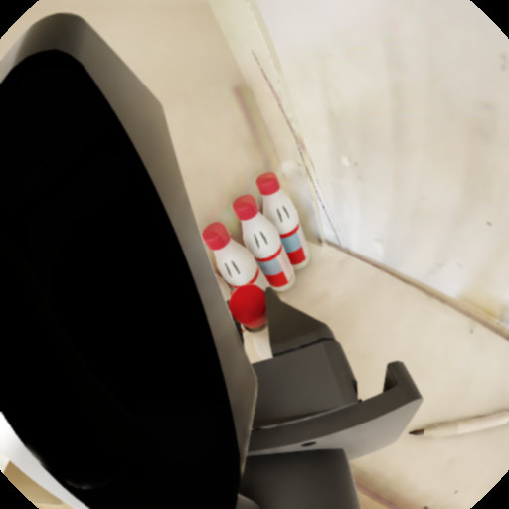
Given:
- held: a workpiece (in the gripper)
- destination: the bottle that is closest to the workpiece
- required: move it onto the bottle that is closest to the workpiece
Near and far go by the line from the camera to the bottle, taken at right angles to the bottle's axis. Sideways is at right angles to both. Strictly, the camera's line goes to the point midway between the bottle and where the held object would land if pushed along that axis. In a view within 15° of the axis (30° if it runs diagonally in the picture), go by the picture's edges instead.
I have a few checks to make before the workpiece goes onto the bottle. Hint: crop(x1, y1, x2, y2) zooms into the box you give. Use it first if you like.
crop(200, 260, 300, 360)
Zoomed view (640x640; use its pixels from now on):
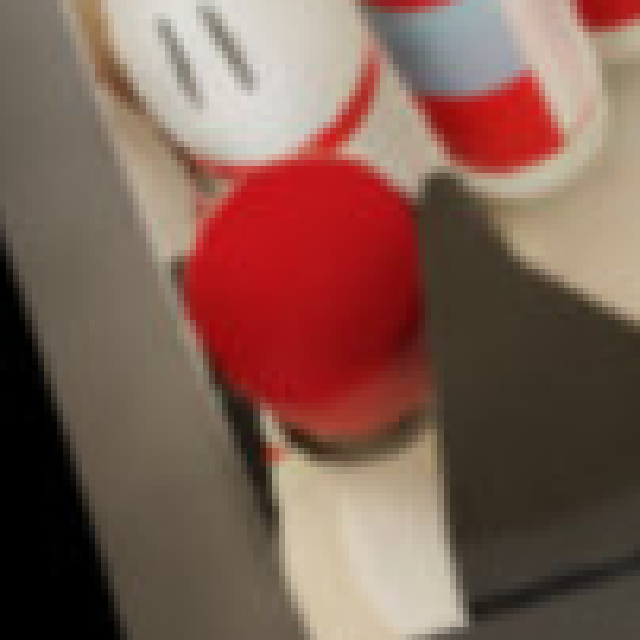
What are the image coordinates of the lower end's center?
(344, 312)
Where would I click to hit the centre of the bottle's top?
(361, 364)
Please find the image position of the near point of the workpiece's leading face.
(424, 402)
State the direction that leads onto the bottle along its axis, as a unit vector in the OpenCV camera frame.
[0.35, 0.60, 0.72]
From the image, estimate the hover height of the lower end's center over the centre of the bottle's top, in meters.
0.003 m
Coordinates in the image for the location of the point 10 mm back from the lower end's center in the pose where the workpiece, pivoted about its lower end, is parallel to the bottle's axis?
(307, 268)
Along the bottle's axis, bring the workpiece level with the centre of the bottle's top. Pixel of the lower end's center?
(354, 324)
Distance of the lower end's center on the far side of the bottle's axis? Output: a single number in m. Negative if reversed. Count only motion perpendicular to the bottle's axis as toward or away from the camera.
0.004
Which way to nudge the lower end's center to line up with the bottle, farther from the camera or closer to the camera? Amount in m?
Closer, 0.004 m
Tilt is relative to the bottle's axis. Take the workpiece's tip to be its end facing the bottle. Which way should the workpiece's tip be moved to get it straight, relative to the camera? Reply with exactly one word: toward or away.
toward
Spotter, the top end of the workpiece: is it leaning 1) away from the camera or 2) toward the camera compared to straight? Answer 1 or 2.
2
